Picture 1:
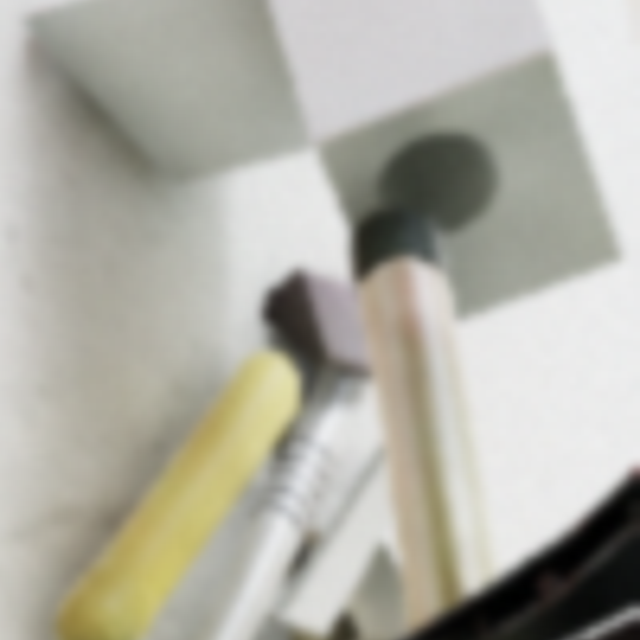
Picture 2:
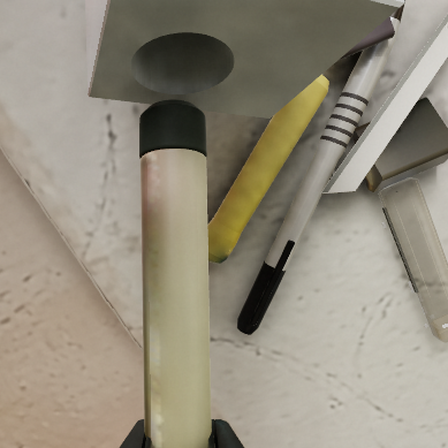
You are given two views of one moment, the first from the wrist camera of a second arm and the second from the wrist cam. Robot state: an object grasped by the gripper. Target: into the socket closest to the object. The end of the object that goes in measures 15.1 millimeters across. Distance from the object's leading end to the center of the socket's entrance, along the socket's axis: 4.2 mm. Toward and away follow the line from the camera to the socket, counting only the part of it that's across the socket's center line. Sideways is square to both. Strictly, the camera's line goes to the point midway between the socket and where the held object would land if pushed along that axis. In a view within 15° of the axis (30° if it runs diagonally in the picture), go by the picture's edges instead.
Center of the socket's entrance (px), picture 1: (437, 185)
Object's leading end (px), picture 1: (390, 231)
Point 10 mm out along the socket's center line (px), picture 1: (453, 238)
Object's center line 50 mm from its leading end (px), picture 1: (442, 522)
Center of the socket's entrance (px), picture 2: (182, 67)
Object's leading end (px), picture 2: (172, 110)
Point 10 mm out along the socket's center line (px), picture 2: (184, 115)
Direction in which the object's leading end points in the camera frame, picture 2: [-0.02, -1.00, 0.02]
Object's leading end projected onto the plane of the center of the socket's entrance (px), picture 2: (171, 92)
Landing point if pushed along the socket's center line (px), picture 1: (384, 209)
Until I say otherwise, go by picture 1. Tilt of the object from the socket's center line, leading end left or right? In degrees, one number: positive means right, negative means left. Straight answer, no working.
4
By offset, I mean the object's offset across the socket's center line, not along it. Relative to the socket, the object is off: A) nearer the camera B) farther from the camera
B
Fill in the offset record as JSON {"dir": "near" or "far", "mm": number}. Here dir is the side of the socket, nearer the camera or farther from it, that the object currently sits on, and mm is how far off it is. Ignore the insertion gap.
{"dir": "far", "mm": 1.5}
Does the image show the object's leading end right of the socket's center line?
No
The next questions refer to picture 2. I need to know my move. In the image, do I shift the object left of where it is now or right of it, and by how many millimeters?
Right of it, 2.5 mm
